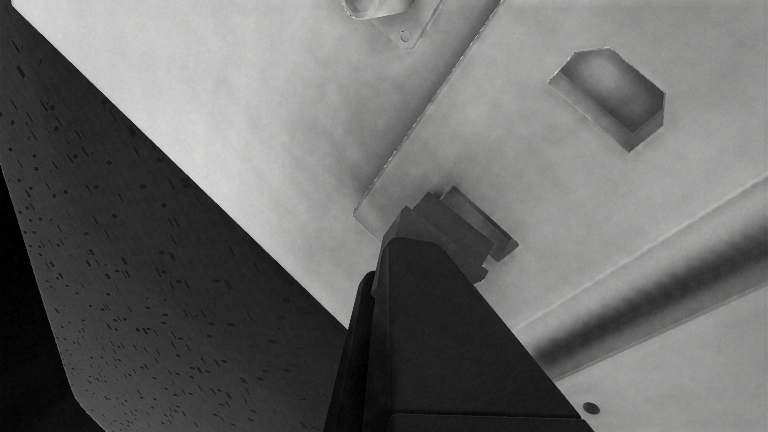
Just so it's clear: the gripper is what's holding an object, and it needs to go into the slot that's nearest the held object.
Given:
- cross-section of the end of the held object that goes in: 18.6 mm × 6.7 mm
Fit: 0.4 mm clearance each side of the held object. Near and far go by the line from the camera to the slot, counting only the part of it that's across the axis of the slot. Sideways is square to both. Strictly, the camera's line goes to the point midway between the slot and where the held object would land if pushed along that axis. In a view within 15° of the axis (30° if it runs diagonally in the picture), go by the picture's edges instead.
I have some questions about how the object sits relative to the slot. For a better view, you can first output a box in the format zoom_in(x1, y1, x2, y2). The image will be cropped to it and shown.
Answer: zoom_in(380, 130, 560, 310)
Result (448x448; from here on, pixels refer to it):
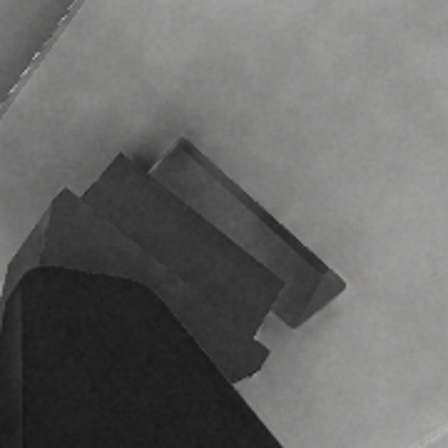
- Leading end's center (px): (183, 238)
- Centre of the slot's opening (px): (237, 234)
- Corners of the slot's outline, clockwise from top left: (181, 135), (347, 285), (291, 329), (135, 187)
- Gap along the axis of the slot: 2 mm
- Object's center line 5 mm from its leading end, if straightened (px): (162, 264)
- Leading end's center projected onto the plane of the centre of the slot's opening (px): (191, 228)
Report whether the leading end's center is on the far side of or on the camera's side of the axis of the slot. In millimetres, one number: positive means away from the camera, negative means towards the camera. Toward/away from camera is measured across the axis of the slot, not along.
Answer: 3
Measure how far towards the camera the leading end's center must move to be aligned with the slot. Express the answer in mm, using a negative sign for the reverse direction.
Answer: 3
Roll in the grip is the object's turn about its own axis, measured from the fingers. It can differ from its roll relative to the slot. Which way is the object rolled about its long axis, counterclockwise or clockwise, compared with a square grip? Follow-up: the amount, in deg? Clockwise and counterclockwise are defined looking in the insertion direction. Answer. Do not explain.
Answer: 1 degree clockwise
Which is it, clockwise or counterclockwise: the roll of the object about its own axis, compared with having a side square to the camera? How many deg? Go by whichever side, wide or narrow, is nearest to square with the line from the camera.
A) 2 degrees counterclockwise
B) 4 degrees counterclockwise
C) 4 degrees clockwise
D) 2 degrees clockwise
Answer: C
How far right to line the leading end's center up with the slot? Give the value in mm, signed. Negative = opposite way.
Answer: 4
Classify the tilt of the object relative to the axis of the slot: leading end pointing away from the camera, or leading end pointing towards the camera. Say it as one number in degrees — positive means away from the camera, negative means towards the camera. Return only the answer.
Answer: -6
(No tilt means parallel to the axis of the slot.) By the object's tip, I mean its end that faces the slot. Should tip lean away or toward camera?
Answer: away
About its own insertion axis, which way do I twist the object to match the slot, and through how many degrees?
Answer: Clockwise, through 3 degrees.
